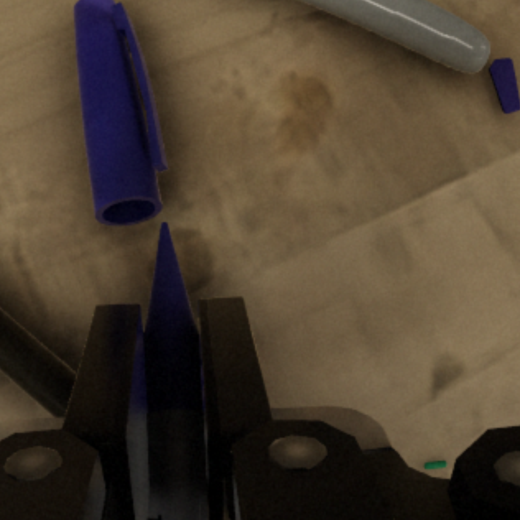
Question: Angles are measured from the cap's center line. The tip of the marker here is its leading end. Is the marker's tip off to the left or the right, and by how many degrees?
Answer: The right, 7°
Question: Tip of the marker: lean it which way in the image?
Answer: Left
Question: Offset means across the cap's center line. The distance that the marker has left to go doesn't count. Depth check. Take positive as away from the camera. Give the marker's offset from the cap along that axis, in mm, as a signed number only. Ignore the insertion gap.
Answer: -3
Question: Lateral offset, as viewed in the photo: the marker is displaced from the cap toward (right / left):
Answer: Right
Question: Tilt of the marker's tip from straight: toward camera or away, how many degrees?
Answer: Away, 5°
